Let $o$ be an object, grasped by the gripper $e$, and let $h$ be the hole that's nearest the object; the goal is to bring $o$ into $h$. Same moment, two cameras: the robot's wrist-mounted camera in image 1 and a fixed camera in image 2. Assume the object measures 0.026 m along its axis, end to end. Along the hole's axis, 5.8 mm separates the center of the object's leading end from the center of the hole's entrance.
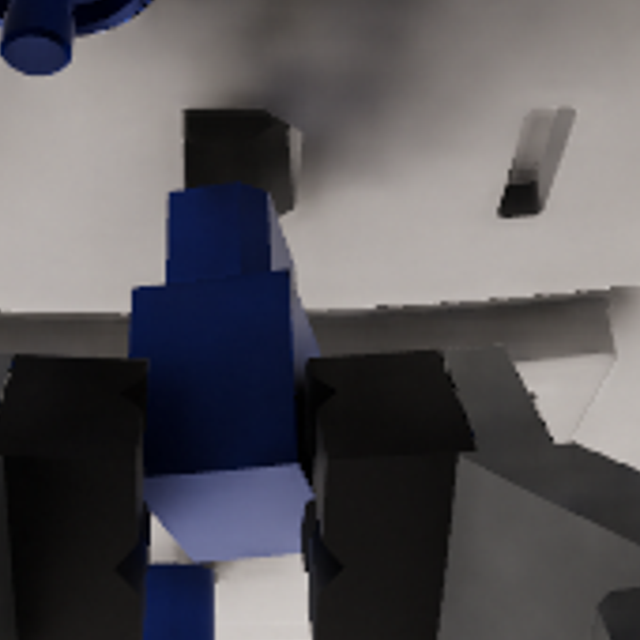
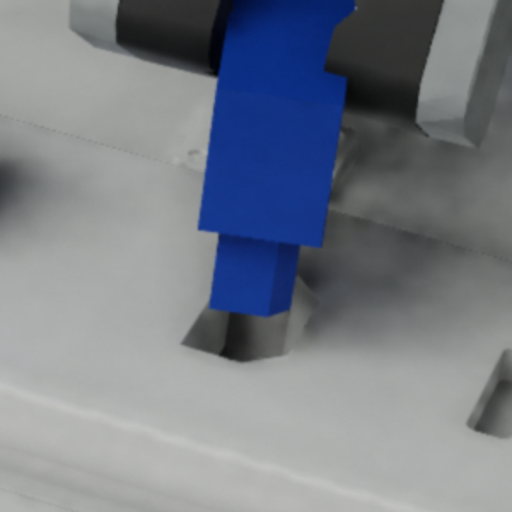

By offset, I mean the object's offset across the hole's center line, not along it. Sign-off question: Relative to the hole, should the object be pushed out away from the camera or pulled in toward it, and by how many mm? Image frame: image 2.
Out away from the camera, 1.5 mm
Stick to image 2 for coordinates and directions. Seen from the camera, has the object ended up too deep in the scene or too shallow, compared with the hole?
Too shallow
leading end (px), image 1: [236, 236]
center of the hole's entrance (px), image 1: [236, 173]
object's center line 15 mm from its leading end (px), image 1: [239, 390]
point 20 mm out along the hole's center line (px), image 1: [243, 372]
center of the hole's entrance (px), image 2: [253, 311]
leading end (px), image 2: [255, 269]
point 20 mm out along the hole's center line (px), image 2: [281, 141]
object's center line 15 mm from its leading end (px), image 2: [273, 142]
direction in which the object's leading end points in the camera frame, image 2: [-0.13, 0.79, 0.60]
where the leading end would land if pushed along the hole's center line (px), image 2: [247, 317]
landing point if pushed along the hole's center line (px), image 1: [234, 183]
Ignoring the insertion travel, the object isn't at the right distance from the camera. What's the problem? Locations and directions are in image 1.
It's too far from the camera.
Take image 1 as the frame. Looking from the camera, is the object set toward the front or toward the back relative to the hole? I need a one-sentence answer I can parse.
It is set toward the back.
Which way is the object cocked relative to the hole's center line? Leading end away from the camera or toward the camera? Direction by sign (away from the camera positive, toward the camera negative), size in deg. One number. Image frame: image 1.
-1
